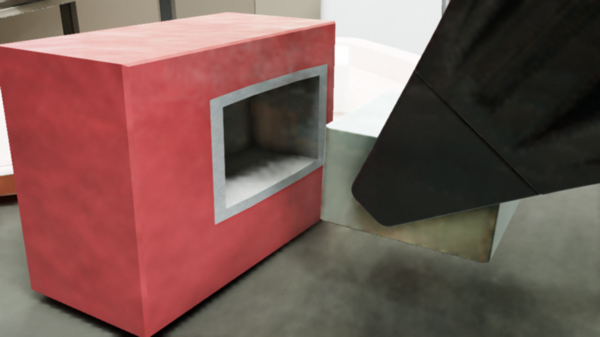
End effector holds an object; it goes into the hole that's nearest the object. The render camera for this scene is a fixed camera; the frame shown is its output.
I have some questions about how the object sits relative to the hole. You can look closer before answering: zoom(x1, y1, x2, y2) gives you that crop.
zoom(150, 0, 460, 310)
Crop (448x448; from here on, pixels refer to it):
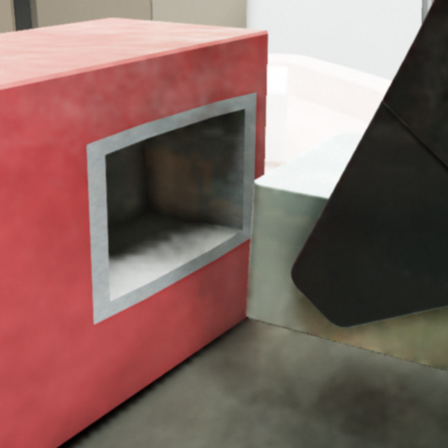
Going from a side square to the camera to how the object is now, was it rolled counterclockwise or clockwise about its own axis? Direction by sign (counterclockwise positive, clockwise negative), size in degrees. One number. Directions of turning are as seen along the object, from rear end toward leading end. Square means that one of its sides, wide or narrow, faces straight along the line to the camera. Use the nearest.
+20.6
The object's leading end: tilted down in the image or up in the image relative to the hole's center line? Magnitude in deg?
0.7° up
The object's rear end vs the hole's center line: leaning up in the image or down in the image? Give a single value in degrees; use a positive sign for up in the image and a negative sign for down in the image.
-0.7
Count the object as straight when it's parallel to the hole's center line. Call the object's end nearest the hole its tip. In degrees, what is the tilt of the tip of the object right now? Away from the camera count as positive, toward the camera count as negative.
-5.3°
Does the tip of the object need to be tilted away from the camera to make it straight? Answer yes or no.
yes
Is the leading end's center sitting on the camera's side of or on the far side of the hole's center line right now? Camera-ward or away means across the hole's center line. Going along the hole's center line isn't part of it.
Far side
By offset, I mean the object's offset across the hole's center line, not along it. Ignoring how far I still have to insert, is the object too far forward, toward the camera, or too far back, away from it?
It's too far back.
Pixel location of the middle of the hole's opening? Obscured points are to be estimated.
(182, 197)
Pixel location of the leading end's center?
(295, 215)
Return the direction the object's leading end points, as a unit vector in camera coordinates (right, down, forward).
[-0.89, -0.20, 0.41]
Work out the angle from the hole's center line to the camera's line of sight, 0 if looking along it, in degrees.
57.6
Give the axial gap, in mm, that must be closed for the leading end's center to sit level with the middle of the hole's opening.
16.8 mm
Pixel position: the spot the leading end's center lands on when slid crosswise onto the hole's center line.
(272, 215)
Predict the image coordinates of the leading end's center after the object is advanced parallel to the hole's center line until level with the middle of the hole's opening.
(209, 199)
